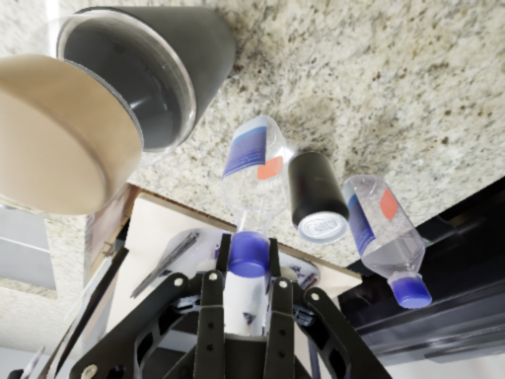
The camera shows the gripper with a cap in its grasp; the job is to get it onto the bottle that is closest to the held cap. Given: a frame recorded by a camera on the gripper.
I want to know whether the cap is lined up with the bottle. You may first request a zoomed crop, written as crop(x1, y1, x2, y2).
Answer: crop(200, 210, 300, 310)
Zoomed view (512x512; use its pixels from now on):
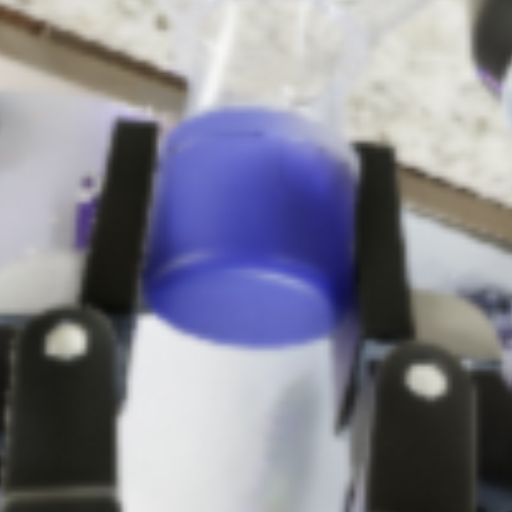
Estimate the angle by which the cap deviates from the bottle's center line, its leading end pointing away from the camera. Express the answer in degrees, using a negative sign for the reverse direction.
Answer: -5
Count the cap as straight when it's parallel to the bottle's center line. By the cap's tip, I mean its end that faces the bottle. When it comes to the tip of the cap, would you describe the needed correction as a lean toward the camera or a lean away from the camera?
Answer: Away
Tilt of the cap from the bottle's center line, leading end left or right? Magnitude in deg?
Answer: 0°
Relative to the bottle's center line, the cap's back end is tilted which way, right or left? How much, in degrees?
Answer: 0°
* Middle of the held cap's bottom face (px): (259, 162)
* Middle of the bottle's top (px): (262, 146)
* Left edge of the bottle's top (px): (180, 139)
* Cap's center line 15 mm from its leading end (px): (250, 255)
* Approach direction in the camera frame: [0.07, -0.65, 0.75]
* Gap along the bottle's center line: 3.4 mm
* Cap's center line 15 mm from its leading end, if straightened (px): (251, 250)
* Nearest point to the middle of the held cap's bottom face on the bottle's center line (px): (260, 164)
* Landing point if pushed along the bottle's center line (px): (261, 143)
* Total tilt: 5°
